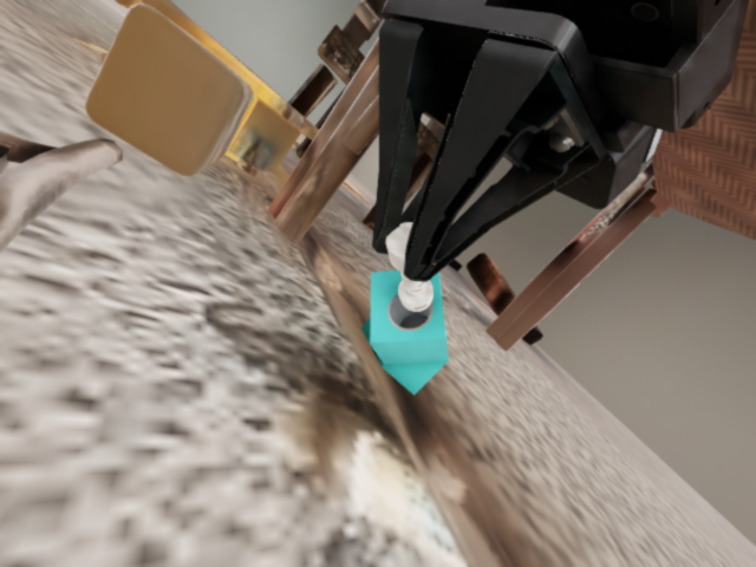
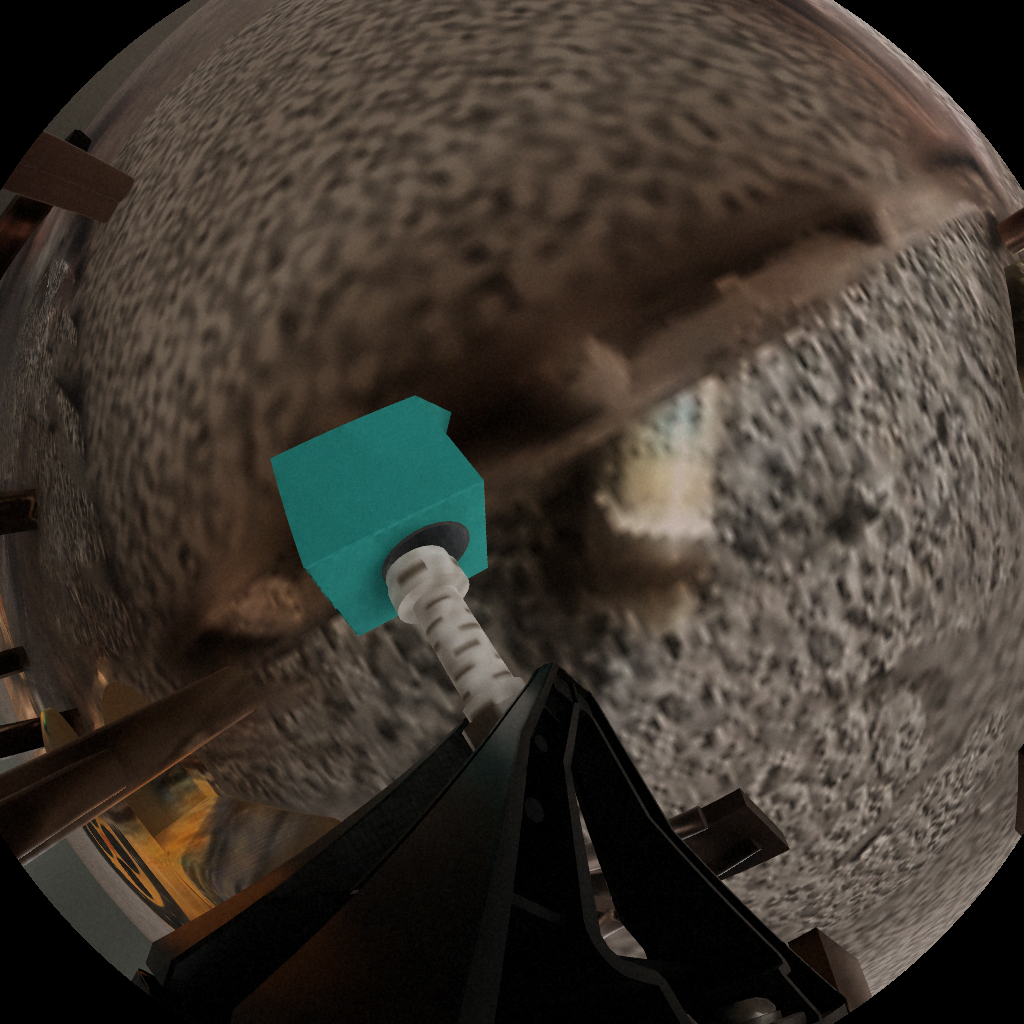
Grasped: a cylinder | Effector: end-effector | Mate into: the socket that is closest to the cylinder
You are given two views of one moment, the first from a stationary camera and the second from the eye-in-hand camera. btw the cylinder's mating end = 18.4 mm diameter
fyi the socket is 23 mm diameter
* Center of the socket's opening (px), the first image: (409, 309)
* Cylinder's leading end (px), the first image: (416, 298)
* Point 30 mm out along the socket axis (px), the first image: (401, 283)
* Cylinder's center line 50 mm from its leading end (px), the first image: (408, 242)
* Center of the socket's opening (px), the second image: (427, 556)
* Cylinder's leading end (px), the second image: (416, 568)
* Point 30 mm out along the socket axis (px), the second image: (487, 651)
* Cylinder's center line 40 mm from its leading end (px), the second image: (501, 709)
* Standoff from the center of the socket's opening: 4.4 mm
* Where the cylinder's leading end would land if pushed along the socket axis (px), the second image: (409, 555)
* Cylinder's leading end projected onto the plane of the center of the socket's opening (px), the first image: (417, 301)
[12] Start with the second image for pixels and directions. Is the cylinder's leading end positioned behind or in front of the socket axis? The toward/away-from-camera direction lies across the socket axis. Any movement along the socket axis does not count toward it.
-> In front
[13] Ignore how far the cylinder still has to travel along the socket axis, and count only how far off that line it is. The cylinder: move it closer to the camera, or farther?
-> Farther
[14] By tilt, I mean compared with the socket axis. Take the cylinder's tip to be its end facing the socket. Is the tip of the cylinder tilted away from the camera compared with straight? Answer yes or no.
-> yes
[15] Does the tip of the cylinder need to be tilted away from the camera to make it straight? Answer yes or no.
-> no
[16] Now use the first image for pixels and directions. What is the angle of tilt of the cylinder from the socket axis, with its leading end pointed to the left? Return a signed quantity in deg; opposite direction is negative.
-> 3
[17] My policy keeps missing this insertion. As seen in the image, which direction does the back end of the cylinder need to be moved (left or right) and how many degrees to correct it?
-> Left, 3 degrees
